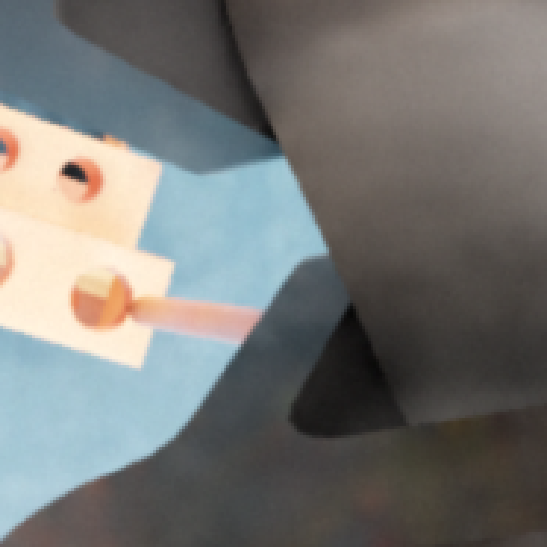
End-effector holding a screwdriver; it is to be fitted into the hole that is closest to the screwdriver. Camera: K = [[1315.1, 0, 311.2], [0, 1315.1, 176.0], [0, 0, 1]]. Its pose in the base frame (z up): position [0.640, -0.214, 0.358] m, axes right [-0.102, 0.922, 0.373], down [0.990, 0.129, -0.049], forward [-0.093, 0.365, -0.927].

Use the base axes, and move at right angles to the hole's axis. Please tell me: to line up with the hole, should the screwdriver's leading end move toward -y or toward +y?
-y
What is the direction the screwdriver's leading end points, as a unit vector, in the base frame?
[0.00, -0.06, -1.00]
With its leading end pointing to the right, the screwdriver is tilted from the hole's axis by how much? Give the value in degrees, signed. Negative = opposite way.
-4
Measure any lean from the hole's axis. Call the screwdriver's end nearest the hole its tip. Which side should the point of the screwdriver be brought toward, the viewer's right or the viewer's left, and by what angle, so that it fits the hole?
The viewer's right, 4°
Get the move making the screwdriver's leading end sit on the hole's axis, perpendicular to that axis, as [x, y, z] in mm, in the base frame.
[-1.1, -1.9, 0.0]
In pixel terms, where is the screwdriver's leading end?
[131, 308]
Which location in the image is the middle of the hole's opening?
[102, 298]
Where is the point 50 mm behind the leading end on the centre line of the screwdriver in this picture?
[232, 324]
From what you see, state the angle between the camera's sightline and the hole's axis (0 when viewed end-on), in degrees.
13°
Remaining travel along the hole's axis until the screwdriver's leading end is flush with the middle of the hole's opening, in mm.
Unclear from nearly end-on: roughly 0 to 26 mm. A look from the side would help.
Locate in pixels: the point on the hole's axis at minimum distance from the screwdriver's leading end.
[122, 302]
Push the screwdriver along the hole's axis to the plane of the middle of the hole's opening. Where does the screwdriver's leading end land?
[111, 305]
